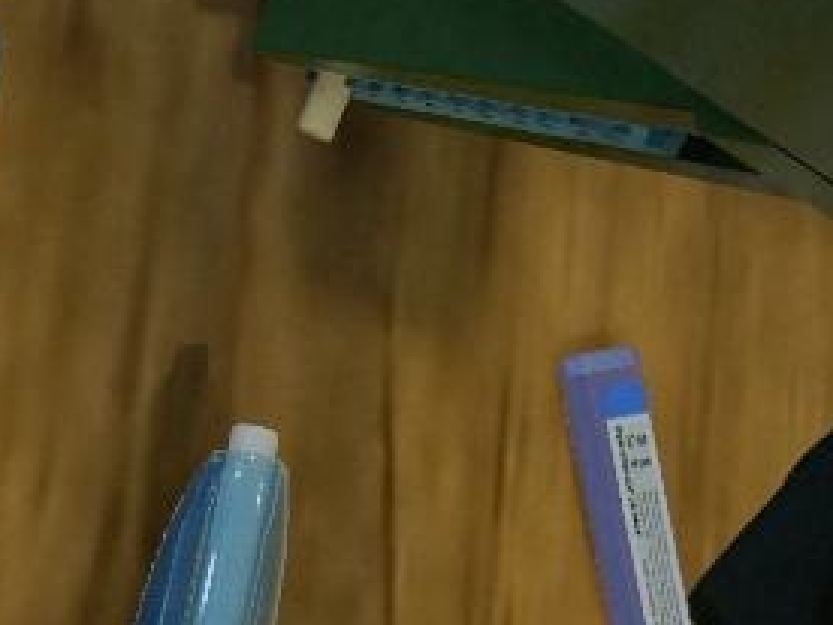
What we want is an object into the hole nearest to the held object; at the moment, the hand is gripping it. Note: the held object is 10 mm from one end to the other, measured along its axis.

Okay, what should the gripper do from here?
Tilt the object's rear end 11° left and 14° away from the camera, pivoting on its leading end. Move the object 1.2 mm towards the camera. Then slide it straight in.
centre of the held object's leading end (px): (313, 134)
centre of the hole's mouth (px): (255, 431)
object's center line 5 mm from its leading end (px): (333, 85)
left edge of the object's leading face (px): (295, 127)
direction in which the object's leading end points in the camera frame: [-0.38, 0.93, 0.03]
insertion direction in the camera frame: [-0.18, 0.96, -0.20]
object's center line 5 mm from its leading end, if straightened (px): (322, 85)
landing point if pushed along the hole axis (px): (256, 434)
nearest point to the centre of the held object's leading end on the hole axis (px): (313, 129)
